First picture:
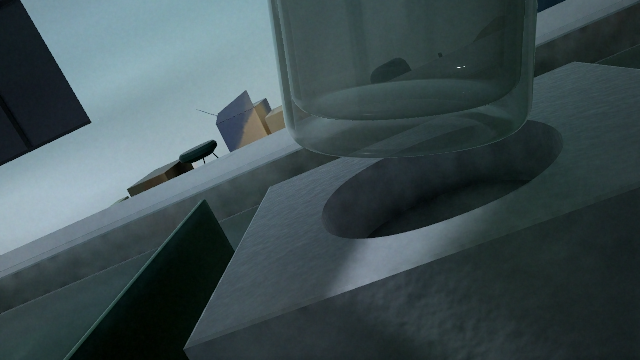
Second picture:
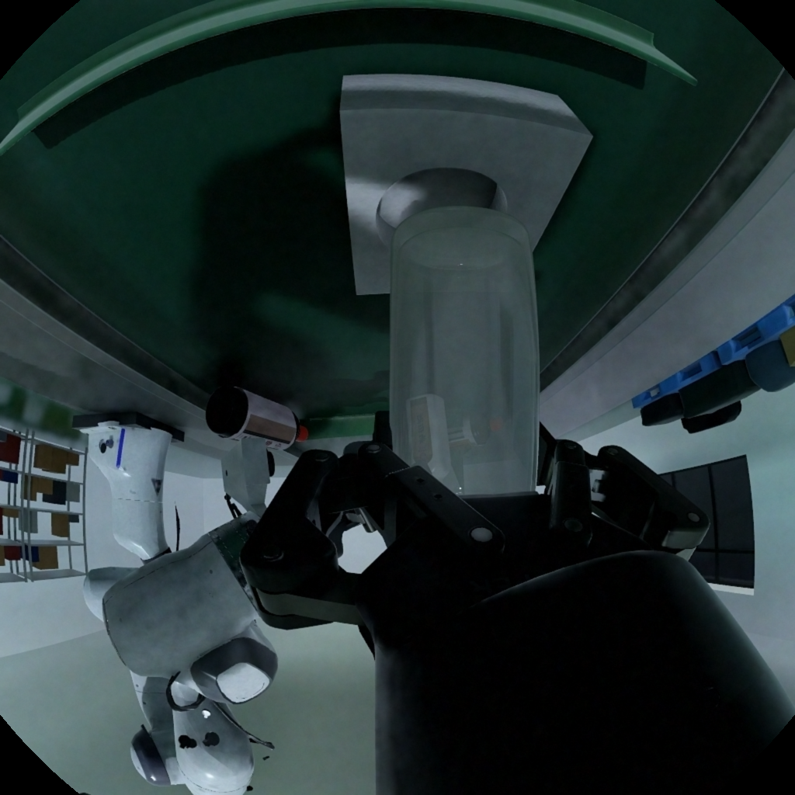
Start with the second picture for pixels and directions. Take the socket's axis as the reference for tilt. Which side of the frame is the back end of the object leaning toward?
Left
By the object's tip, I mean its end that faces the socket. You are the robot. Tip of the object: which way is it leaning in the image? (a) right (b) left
a
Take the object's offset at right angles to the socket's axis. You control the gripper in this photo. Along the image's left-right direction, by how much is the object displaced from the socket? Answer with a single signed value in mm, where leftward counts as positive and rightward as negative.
-6.4 mm
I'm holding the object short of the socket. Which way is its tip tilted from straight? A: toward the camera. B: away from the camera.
A
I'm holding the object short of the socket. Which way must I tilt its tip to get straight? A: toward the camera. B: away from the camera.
B
